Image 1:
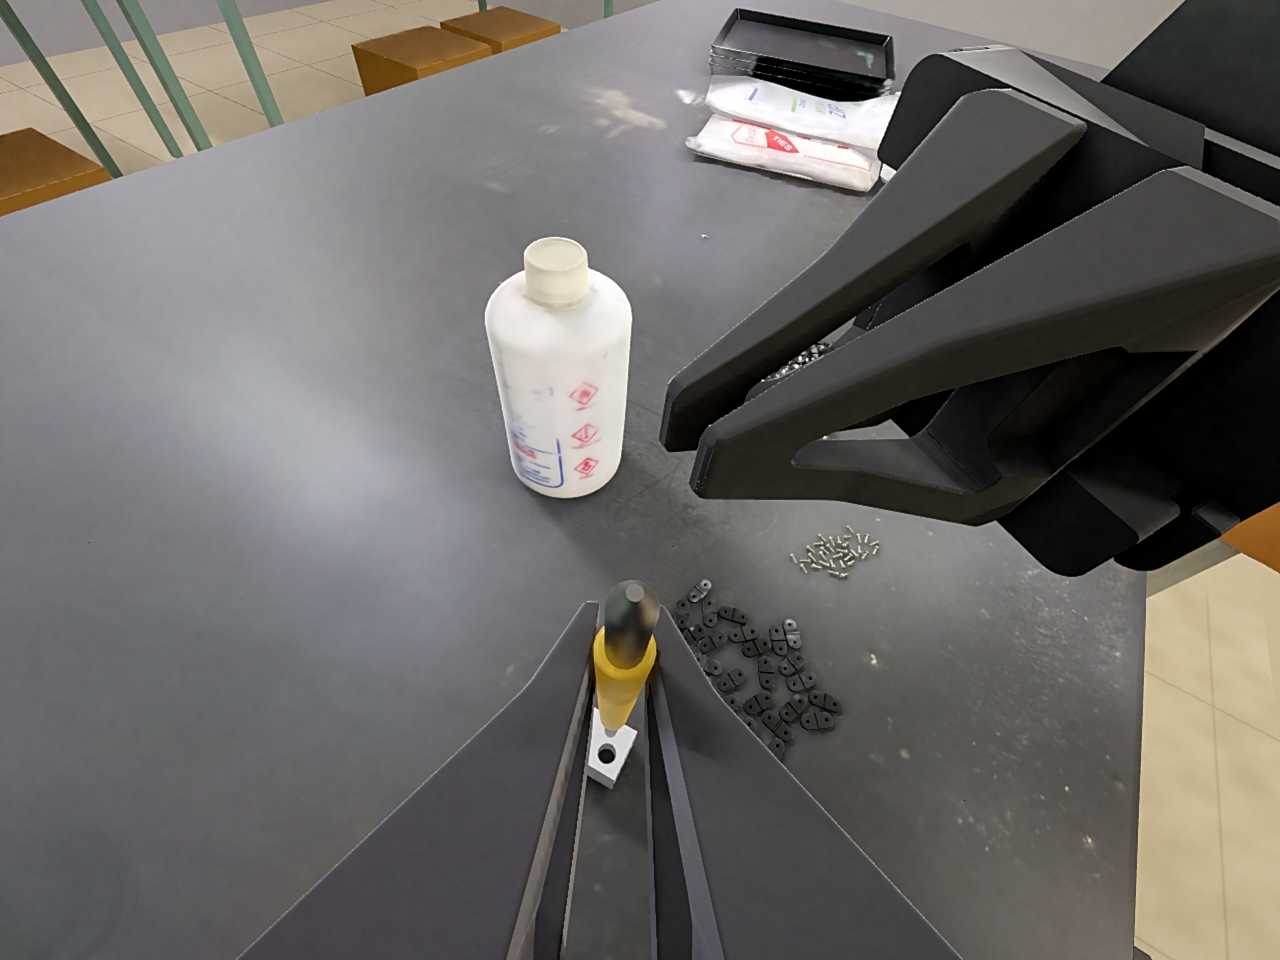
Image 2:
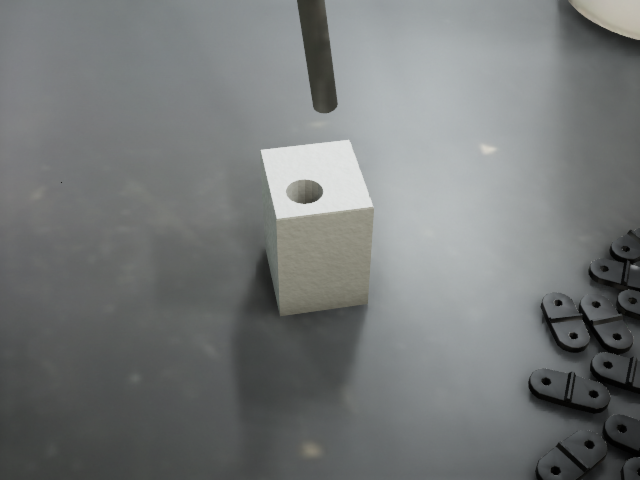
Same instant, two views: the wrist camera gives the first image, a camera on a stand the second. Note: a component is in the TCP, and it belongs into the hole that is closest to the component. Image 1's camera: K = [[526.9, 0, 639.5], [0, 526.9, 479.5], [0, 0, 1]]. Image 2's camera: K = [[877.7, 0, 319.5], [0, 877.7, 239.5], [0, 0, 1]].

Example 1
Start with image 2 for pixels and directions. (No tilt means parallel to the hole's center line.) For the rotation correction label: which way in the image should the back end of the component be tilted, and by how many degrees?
Right, 6.9°
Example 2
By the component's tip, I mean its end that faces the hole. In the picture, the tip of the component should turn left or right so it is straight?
left
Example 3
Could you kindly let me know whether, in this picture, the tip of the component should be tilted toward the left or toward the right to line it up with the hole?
The tip should be tilted toward the left.
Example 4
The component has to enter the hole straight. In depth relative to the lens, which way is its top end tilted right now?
Toward the lens
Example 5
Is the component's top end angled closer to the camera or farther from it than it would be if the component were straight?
It's angled closer to the camera.
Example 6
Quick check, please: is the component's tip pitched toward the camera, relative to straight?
No
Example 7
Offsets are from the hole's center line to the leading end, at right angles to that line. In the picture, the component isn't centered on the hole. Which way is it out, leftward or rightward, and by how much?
Rightward, 5.7 mm
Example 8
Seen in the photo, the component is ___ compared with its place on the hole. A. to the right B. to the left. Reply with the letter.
A
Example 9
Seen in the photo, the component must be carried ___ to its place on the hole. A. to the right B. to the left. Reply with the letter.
B
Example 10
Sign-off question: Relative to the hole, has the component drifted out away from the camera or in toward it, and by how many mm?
Out away from the camera, 3.3 mm
